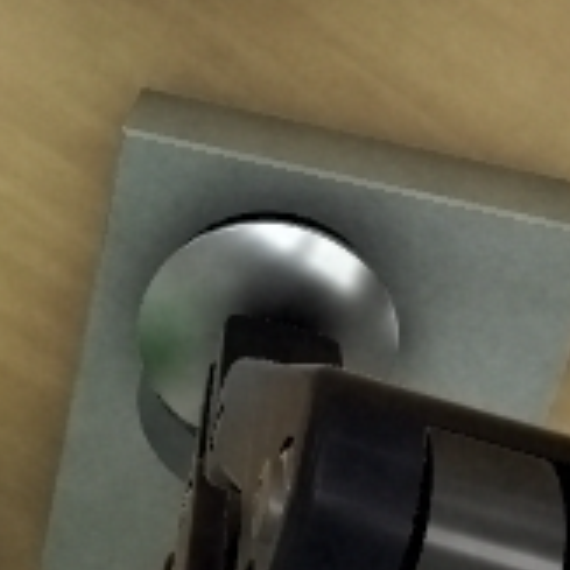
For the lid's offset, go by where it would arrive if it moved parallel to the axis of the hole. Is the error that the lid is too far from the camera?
No
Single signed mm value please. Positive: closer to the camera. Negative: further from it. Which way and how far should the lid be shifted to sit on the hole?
-24.2
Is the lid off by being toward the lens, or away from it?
Toward the lens, 24.2 mm.
